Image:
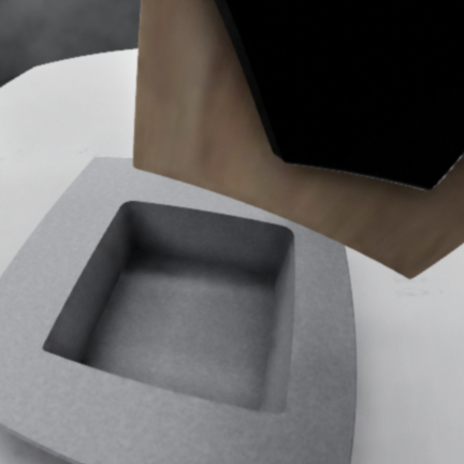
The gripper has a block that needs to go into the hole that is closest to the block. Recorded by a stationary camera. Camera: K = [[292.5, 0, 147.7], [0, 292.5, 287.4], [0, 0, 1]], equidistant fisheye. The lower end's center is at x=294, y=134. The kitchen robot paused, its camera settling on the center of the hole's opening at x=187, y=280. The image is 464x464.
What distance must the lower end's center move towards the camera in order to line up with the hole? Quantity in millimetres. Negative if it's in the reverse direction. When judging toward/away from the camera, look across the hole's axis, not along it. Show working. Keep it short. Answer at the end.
Lower end at x=294, y=134, hole at x=187, y=280
Gap along the axis ≈ 35.2 mm
Pushed straight in, it lands at x=268, y=239
Its miss has a component of 57.0 px further from the camera
Scale that way ≈ 2.57 px/mm
Offset = 57.0 / 2.57 = 22.2 mm
Answer: 22.2
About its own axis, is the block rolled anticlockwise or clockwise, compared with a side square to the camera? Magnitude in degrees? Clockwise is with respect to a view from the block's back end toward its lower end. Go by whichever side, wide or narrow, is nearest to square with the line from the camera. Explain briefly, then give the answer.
Across its lower end, its midline runs from x=175, y=94 to x=389, y=184
Square to the camera, that would run from x=187, y=83 to x=392, y=203
So it's rolled about 15° anticlockwise
Answer: Anticlockwise, 15 deg
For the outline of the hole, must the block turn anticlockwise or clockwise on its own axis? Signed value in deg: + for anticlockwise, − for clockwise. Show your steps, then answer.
Across its lower end, its midline runs from x=175, y=94 to x=389, y=184
Matched to the hole, that would run from x=175, y=95 to x=388, y=183
So it's rolled about 1° clockwise
Answer: 1
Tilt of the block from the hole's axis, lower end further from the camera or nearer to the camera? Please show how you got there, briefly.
Lower end at x=294, y=134
10 mm back along its center line: x=311, y=101
If it were straight, that would be at x=301, y=95
The difference has a component of 2.0 px nearer to the camera
At about 1.32 px/mm, that's 2.0 / 1.32 = 1.5 mm
Its back end leans asin(1.5 / 10) = 9° that way, so its lower end points further from the camera
Answer: Further
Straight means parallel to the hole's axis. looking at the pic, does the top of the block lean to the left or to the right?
right
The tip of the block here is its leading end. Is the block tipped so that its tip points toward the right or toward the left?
Its tip points toward the left.
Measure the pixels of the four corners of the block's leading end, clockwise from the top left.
x=199, y=58, x=368, y=127, x=410, y=282, x=130, y=170
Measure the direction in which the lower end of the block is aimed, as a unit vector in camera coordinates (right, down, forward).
[-0.07, 0.40, 0.91]
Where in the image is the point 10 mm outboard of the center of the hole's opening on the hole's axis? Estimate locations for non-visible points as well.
x=187, y=254
